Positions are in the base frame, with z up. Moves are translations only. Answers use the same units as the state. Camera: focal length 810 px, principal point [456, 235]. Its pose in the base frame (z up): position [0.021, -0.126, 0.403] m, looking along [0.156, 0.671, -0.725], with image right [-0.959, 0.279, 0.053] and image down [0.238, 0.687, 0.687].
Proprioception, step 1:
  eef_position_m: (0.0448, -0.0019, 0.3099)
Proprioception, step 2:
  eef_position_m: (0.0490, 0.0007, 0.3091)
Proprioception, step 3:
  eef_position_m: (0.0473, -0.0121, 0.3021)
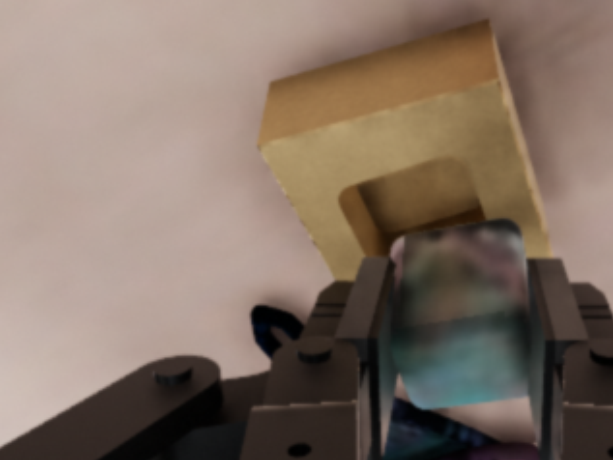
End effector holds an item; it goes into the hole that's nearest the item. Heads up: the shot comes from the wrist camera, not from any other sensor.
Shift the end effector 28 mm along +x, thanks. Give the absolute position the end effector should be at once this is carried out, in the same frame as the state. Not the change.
(0.0753, -0.0121, 0.3021)
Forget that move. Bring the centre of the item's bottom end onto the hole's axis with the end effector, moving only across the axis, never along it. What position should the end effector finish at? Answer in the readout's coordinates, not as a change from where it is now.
(0.0559, -0.0152, 0.3021)
